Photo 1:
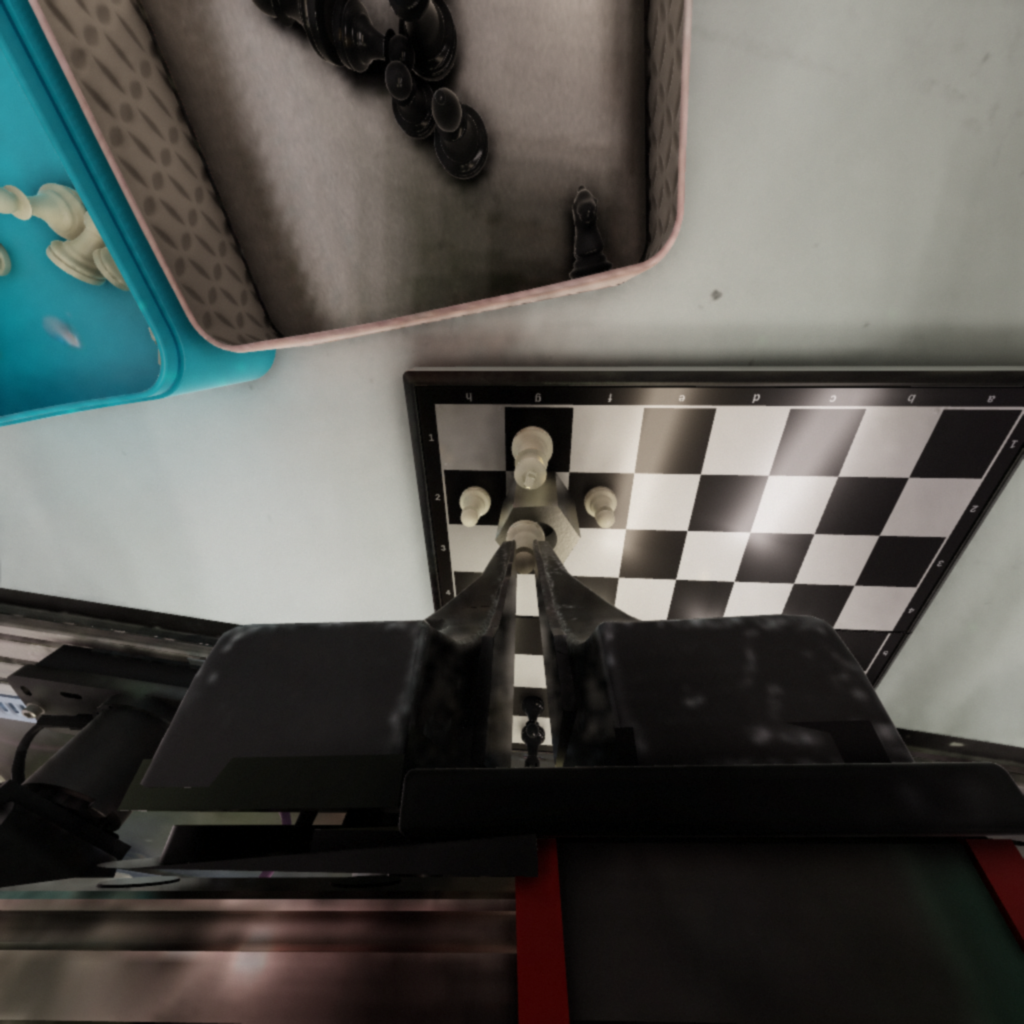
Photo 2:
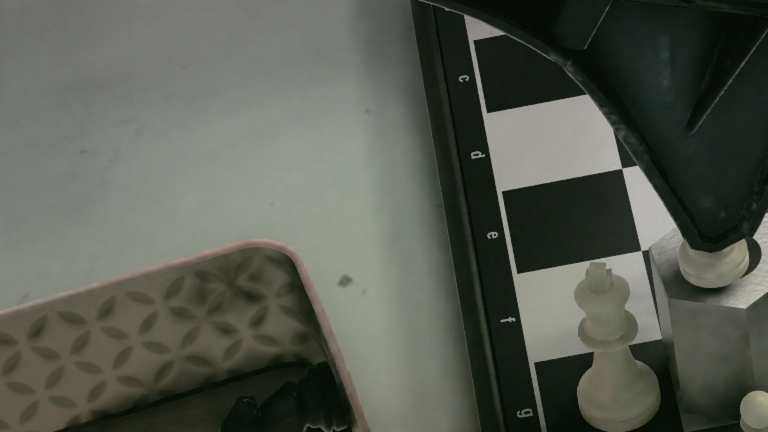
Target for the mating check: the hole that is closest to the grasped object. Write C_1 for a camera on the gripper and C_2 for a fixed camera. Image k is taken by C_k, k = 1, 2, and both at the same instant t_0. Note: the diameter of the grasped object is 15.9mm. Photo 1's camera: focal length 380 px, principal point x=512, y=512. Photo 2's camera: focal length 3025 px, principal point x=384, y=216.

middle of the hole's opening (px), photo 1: x=537, y=539
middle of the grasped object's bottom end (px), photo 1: x=525, y=536
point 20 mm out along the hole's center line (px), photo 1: x=536, y=566
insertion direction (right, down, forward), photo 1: [0.07, -0.46, 0.89]
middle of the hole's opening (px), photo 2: x=725, y=255
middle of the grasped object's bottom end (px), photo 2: x=714, y=264
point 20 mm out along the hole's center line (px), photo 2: x=716, y=192
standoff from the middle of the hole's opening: 2.7 mm
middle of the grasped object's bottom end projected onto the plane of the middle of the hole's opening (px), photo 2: x=715, y=272
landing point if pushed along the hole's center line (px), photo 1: x=526, y=532
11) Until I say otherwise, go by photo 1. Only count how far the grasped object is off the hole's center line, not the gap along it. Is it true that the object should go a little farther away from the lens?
Yes
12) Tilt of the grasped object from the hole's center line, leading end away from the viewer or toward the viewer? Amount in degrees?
away, 1 degree
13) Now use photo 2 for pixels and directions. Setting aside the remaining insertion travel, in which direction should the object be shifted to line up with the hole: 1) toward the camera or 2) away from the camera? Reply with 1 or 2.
2
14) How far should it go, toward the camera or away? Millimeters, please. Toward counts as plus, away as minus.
-5.2 mm
